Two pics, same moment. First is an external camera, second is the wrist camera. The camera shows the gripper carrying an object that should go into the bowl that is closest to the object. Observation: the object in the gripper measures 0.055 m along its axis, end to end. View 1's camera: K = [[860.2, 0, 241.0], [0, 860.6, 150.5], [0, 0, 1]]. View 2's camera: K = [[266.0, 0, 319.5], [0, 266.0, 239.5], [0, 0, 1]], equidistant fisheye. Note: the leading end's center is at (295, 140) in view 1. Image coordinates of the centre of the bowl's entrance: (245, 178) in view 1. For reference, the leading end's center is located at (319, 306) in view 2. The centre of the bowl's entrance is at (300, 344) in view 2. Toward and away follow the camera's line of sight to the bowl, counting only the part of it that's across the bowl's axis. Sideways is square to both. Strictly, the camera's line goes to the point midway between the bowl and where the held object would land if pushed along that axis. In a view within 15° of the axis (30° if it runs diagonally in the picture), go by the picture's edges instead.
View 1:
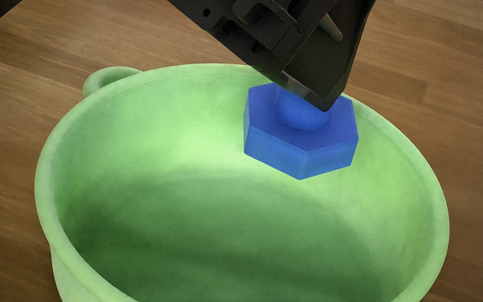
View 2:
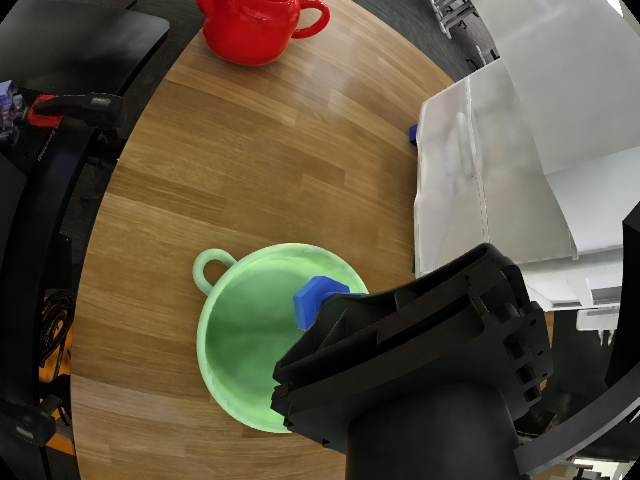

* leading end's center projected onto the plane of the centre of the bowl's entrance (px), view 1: (295, 141)
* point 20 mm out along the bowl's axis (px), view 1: (253, 137)
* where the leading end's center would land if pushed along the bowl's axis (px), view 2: (318, 306)
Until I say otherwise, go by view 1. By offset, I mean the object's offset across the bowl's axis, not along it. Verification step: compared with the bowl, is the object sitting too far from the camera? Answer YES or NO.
YES
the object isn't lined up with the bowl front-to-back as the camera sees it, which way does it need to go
forward, toward the camera
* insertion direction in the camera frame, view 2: [-0.51, 0.15, 0.85]
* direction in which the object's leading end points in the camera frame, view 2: [-0.52, 0.15, 0.84]
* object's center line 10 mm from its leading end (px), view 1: (300, 120)
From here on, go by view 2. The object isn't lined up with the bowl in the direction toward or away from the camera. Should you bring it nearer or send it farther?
Nearer
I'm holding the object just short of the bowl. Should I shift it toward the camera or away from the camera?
I should shift it toward the camera.
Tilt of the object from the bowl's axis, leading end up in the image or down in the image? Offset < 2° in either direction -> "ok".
ok
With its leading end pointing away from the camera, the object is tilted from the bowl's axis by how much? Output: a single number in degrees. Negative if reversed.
-1
